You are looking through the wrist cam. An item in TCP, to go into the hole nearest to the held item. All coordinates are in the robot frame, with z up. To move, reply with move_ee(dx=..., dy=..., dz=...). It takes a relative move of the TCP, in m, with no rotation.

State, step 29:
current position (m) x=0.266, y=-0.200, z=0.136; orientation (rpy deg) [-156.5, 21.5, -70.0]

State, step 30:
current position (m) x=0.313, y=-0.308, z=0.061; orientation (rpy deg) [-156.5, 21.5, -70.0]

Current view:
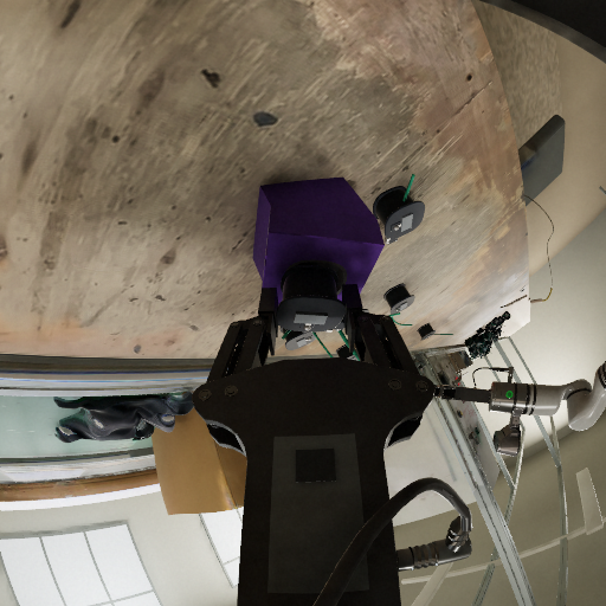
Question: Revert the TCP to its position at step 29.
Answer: move_ee(dx=-0.047, dy=0.108, dz=0.075)

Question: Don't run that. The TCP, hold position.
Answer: move_ee(dx=0.000, dy=0.000, dz=0.000)
